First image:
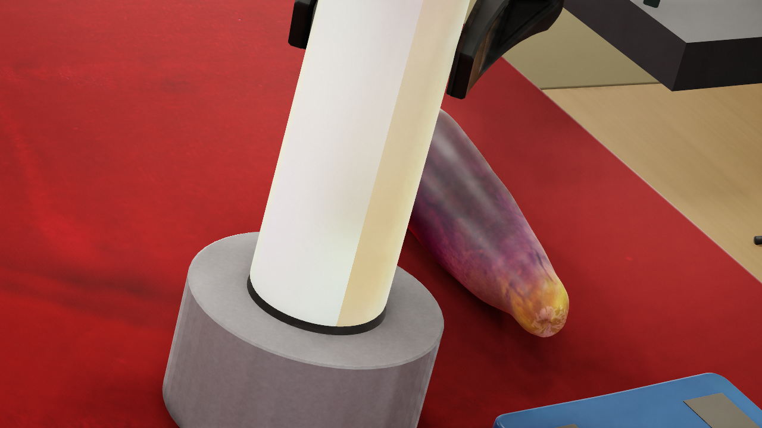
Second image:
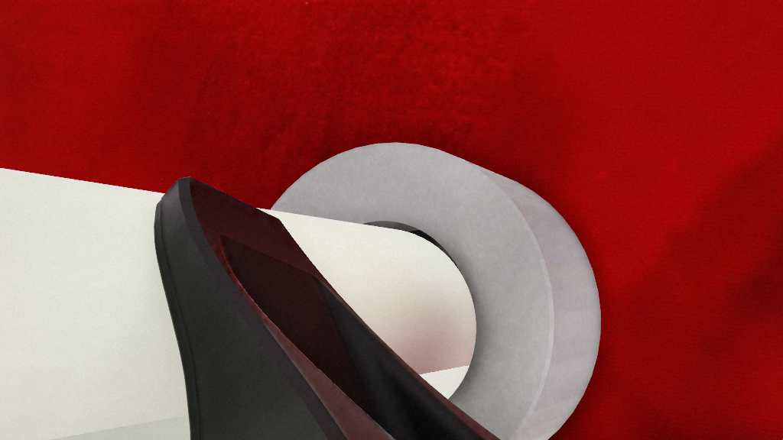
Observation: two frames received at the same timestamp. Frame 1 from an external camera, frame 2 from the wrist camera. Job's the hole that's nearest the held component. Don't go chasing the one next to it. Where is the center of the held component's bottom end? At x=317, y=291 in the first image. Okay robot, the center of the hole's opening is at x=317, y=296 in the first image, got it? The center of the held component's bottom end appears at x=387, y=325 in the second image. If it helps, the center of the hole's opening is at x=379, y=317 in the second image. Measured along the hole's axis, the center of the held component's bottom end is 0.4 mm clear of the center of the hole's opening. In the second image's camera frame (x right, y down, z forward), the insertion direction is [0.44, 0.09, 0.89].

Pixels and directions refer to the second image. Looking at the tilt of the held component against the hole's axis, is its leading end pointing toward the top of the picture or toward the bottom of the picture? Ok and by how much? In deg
0.8° up
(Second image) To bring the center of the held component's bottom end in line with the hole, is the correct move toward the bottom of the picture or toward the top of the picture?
Up
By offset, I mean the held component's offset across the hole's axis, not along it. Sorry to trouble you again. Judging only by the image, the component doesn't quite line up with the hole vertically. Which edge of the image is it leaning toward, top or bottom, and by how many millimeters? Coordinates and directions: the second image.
Bottom, 1.9 mm
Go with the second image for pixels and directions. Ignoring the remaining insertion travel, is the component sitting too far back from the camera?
No.
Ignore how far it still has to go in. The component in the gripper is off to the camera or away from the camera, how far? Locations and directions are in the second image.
To the camera, 2.4 mm.
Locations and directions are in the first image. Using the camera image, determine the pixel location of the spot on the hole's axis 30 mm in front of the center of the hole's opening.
x=335, y=221
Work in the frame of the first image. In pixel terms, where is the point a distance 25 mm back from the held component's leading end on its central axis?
x=333, y=229
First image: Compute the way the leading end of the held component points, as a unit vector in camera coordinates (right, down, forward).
[-0.23, 0.87, 0.44]
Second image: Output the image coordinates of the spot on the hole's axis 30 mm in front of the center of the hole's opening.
x=318, y=318
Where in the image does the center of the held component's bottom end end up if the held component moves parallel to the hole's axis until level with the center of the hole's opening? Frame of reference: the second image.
x=388, y=325
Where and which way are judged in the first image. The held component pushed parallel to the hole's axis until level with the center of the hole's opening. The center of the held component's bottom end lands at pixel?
x=316, y=292
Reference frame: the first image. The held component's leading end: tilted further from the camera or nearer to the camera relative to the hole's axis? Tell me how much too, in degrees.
0.6° nearer
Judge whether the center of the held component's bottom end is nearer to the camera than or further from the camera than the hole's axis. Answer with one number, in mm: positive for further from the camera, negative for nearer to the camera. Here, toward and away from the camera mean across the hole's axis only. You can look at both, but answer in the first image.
3.1
